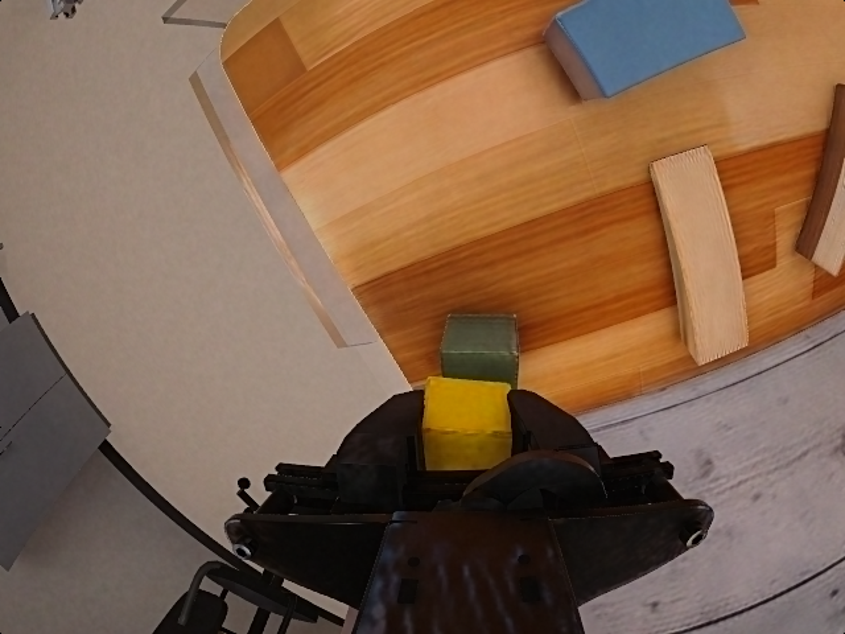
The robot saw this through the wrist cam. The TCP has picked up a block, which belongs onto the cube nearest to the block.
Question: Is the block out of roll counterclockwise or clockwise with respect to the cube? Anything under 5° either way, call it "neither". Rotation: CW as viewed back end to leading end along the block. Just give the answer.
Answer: clockwise
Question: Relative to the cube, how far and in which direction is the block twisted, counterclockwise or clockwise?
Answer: It's twisted 9° clockwise.
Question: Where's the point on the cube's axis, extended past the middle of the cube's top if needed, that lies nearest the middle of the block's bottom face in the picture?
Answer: (477, 411)
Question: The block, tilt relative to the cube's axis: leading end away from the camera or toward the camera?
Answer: away
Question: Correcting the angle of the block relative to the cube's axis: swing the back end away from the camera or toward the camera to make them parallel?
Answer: away
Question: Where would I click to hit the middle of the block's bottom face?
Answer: (464, 412)
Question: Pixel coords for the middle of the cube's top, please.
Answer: (479, 382)
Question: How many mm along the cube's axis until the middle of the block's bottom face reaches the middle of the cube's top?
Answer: 16 mm
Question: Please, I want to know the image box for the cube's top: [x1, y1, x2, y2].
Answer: [438, 351, 520, 409]
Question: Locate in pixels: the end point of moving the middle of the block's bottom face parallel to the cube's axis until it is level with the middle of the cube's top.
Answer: (467, 383)
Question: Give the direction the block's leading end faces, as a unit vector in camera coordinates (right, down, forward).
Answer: [0.08, -0.37, 0.93]
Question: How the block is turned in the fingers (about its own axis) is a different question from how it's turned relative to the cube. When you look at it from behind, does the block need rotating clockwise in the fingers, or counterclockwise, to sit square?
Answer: counterclockwise
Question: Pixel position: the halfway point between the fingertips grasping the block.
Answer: (467, 425)
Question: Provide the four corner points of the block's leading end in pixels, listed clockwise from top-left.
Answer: (427, 374), (510, 381), (496, 444), (421, 438)
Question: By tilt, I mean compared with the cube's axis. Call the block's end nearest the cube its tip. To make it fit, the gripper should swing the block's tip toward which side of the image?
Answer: Right
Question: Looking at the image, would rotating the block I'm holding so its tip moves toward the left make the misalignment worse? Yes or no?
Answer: Yes
